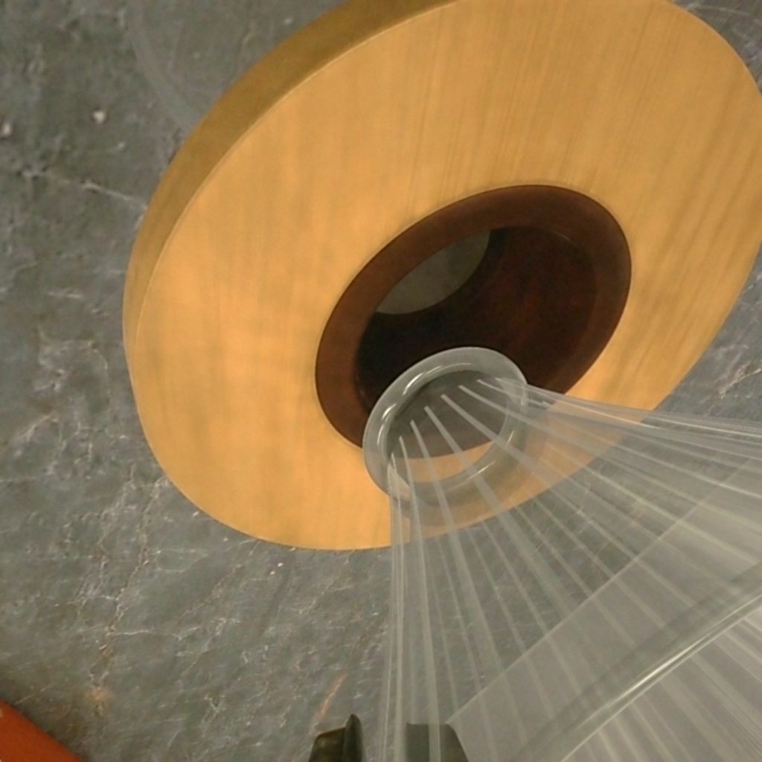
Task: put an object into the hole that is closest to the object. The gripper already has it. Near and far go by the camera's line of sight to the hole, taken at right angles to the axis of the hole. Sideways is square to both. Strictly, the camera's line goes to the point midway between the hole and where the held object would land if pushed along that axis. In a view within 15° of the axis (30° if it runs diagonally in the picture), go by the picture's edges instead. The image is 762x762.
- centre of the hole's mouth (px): (480, 340)
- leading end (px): (445, 424)
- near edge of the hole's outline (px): (433, 256)
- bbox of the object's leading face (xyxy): [360, 344, 524, 496]
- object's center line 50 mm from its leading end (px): (609, 626)
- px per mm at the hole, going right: 5.6
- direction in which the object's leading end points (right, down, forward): [-0.39, -0.51, 0.77]
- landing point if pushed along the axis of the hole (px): (433, 405)
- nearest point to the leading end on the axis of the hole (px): (493, 359)
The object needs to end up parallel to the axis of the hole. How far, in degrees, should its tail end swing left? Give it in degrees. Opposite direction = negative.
7
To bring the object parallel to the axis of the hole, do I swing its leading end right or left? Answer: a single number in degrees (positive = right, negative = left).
7
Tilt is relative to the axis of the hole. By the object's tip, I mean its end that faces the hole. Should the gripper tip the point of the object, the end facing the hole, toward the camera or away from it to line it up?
Toward the camera
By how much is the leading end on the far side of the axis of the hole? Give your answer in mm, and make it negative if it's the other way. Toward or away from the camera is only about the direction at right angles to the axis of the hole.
8.9
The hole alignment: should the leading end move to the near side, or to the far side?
near side
